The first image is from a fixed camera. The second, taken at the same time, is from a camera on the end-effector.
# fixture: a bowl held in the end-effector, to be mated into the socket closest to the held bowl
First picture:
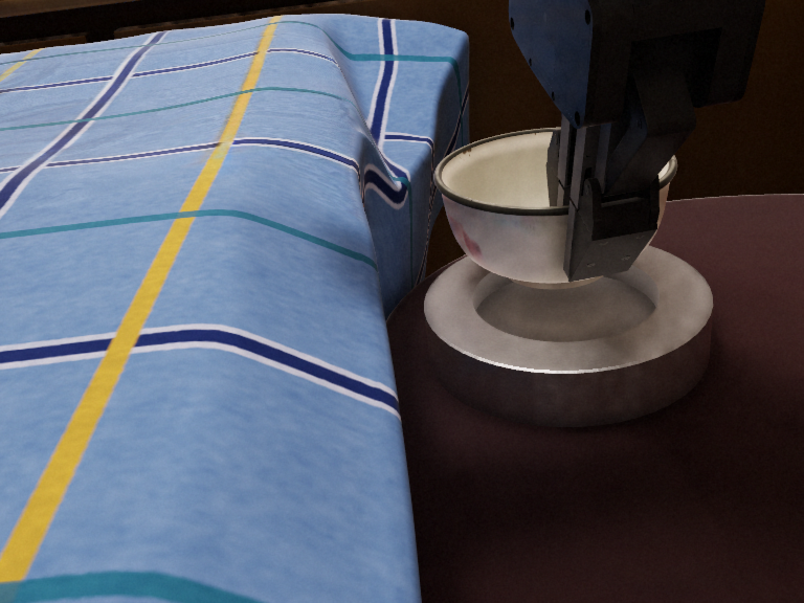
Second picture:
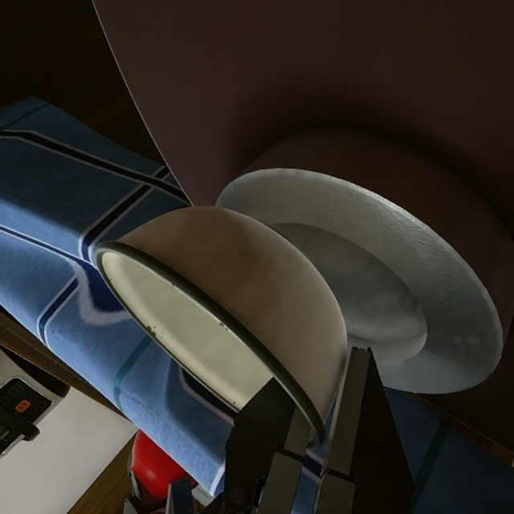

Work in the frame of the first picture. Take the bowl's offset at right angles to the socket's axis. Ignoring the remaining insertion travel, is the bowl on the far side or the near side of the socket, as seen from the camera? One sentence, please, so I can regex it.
It is on the far side.
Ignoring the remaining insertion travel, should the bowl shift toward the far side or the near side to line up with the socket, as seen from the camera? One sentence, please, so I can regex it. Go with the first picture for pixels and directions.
It should shift toward the near side.
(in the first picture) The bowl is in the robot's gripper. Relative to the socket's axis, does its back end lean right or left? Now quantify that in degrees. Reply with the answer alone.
0 deg
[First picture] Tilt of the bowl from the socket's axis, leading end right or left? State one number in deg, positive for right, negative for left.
0
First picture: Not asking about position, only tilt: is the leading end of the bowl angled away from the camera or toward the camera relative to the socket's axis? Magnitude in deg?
1 deg toward
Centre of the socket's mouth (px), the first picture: (564, 293)
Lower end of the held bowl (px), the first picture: (555, 264)
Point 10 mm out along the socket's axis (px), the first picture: (563, 273)
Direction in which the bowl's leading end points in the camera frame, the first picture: [0.11, 0.88, 0.46]
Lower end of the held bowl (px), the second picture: (273, 266)
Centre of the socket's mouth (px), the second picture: (325, 298)
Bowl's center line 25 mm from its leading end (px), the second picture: (238, 306)
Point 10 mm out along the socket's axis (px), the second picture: (314, 315)
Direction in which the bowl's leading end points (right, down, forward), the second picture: [0.59, -0.65, 0.47]
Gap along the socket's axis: 1 mm
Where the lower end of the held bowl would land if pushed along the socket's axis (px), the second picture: (274, 264)
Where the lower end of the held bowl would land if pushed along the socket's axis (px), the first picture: (555, 266)
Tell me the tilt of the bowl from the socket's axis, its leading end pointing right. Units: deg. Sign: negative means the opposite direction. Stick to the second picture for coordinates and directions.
1
